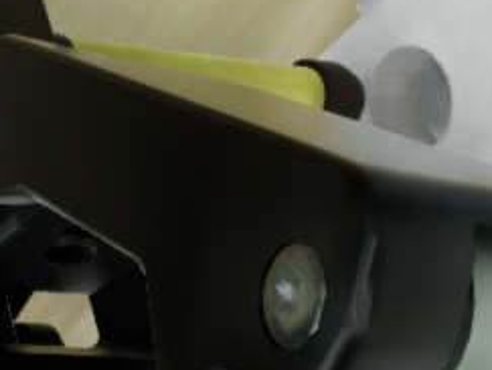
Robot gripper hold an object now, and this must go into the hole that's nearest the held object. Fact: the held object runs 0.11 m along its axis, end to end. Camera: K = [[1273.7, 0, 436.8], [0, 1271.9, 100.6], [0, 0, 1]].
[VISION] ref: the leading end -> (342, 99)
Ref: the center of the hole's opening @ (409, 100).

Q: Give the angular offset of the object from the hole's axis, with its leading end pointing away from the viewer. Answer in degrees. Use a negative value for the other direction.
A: 2

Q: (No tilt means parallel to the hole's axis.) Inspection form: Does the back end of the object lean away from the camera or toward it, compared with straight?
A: The back end leans 2° toward the camera.

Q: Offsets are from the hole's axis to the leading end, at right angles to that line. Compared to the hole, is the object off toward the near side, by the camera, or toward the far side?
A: Toward the far side, 9.7 mm.

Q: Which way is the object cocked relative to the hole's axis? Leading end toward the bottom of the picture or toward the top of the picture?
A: down

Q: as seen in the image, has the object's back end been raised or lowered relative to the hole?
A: it's been raised.

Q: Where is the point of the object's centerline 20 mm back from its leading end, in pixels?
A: (256, 86)

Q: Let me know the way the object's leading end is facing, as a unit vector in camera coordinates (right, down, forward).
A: [0.60, 0.10, 0.79]

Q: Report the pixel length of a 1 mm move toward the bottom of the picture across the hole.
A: 6.1

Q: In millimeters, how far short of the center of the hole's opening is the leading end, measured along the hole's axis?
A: 5.8 mm

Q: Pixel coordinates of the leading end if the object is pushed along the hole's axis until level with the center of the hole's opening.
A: (366, 99)
